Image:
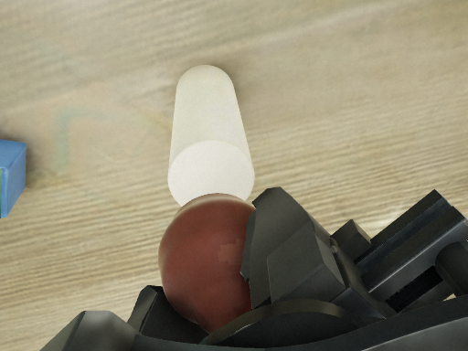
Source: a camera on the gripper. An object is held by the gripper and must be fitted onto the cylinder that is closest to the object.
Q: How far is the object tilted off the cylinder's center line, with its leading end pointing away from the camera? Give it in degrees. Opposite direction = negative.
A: -1
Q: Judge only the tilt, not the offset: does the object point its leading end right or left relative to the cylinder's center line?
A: Left
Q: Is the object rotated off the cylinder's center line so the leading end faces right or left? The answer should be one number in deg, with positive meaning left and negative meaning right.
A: 5
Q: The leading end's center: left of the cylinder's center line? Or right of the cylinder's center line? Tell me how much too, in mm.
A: 0 mm
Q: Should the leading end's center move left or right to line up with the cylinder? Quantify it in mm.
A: 0 mm
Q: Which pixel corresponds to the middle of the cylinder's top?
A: [211, 181]
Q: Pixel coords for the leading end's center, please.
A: [214, 230]
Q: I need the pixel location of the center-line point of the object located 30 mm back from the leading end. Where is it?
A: [231, 308]
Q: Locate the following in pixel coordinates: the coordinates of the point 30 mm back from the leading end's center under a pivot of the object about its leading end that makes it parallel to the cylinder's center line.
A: [219, 309]
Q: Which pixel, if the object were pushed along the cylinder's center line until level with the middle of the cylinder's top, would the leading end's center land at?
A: [210, 182]
